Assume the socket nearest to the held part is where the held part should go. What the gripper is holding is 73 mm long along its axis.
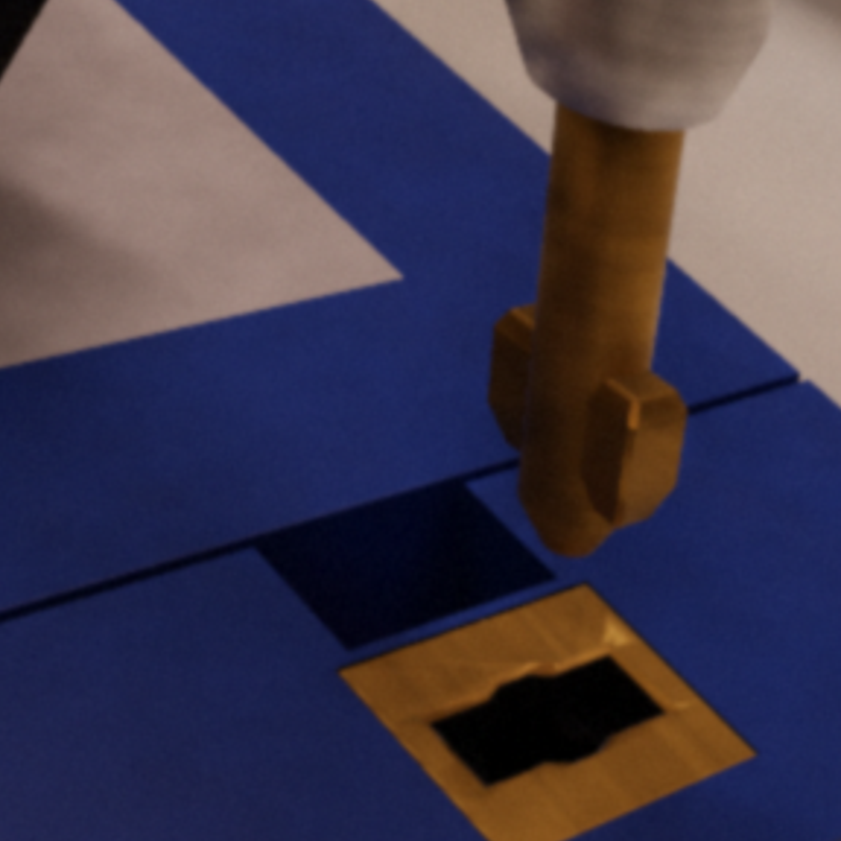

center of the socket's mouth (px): (550, 712)
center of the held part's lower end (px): (568, 544)
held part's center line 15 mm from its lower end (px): (599, 291)

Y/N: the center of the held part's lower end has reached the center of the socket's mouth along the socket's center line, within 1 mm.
no
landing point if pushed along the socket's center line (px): (549, 718)

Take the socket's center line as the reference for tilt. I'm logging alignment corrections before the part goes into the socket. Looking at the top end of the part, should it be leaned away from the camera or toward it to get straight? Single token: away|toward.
toward

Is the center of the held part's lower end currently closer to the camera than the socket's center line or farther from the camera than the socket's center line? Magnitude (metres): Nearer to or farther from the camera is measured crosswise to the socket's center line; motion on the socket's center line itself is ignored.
0.0005 m closer
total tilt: 5°
